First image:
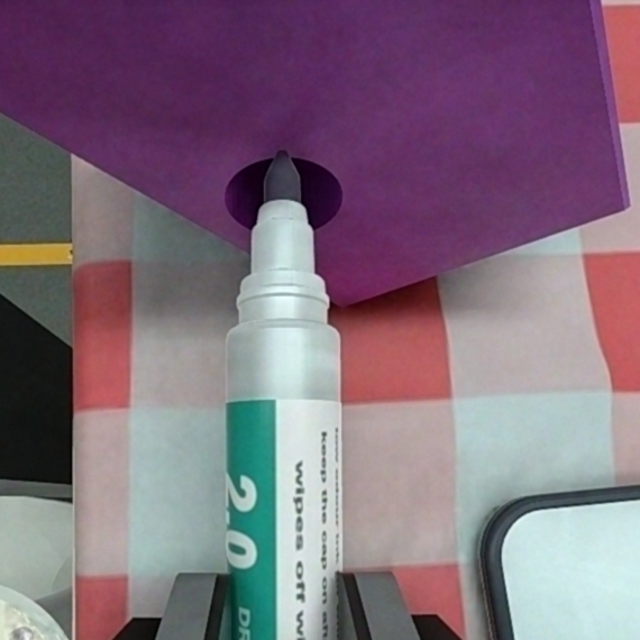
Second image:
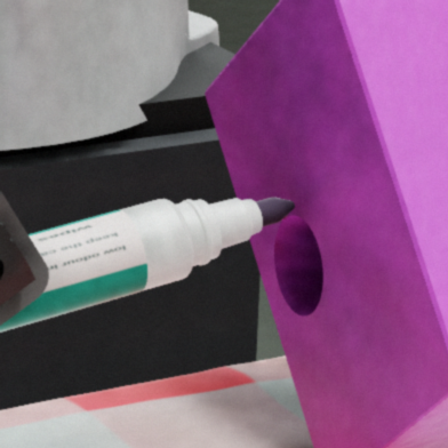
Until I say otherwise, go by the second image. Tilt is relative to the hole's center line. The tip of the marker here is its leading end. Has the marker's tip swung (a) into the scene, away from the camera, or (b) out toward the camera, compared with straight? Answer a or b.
b
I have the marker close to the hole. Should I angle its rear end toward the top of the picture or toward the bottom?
Top
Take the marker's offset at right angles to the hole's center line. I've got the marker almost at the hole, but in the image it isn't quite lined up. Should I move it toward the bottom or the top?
bottom
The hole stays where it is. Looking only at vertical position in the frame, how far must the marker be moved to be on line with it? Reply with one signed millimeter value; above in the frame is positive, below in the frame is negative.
-12.2 mm
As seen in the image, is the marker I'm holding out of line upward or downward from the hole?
upward
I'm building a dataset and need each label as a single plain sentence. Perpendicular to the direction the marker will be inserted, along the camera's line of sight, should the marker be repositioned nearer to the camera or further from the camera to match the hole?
It should be repositioned further from the camera.
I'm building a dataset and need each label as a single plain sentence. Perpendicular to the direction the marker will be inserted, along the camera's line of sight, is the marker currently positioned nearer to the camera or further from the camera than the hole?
It is positioned nearer to the camera.
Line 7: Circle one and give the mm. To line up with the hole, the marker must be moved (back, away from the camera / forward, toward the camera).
Back, away from the camera, 4.4 mm
